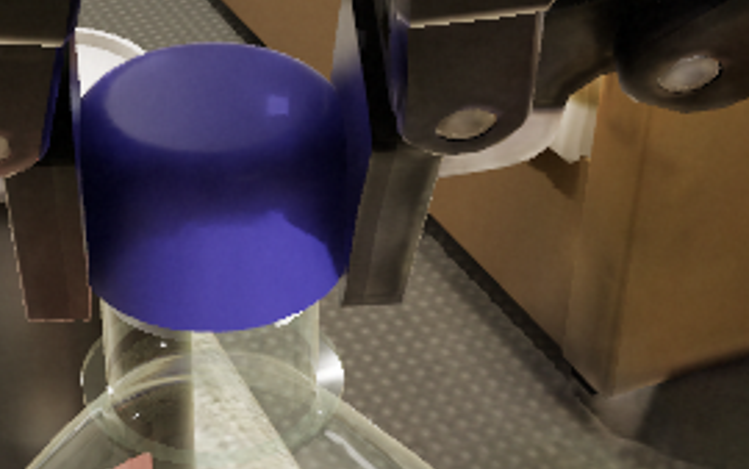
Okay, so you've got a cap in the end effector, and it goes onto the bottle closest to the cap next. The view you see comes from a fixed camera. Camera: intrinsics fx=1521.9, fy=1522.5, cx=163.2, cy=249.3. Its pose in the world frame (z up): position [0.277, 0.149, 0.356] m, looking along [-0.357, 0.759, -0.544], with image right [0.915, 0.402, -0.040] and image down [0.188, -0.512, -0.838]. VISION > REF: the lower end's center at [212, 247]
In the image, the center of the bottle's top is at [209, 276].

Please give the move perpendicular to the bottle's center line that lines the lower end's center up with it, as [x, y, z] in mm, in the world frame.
[-0.2, -0.7, 0.0]
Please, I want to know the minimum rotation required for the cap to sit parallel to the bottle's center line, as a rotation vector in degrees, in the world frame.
[-4, -2, 0]
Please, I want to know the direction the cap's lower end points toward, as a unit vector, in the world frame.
[-0.03, 0.06, -1.00]
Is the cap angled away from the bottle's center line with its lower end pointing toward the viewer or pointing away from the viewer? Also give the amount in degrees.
4 degrees away
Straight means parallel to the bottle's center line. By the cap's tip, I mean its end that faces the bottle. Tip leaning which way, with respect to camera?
Away from the camera.
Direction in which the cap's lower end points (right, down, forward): [0.04, 0.80, 0.60]
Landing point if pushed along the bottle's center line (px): [212, 274]
